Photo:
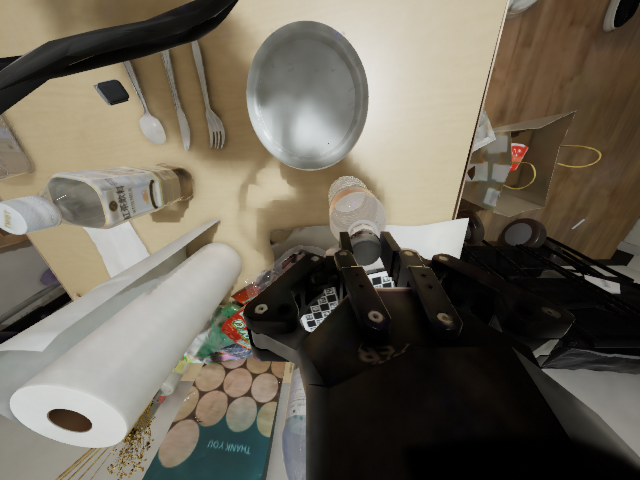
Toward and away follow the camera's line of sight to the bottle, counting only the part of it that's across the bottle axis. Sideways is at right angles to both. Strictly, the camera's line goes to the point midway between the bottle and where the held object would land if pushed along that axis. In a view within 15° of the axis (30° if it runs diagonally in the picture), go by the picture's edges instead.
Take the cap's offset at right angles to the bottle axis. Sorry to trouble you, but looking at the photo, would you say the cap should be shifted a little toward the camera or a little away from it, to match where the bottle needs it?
away
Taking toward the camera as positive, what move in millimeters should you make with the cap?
-3.0 mm
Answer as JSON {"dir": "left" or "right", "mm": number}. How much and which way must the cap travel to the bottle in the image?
{"dir": "right", "mm": 3.0}
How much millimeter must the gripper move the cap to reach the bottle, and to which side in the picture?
3.0 mm to the right
